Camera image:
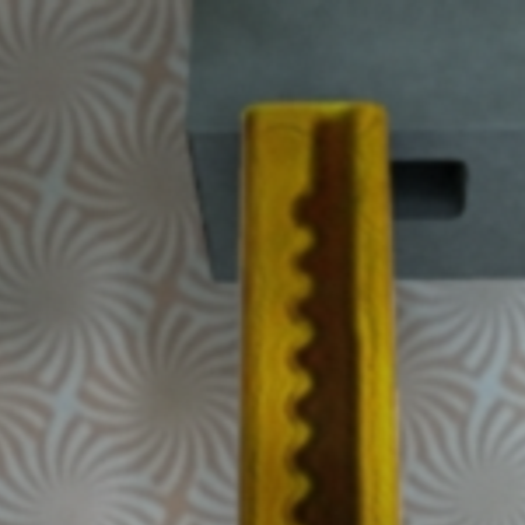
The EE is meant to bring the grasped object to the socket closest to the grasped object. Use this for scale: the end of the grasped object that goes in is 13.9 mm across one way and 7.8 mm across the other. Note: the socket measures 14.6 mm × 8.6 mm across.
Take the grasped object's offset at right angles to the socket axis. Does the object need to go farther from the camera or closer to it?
Farther from the camera, by 12.2 mm.

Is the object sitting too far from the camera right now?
No

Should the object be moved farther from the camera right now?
Yes

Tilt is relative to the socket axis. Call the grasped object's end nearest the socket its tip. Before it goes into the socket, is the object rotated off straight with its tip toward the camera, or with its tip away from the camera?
It's rotated with its tip toward the camera.

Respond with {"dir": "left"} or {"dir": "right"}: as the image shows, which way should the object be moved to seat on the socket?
{"dir": "right"}
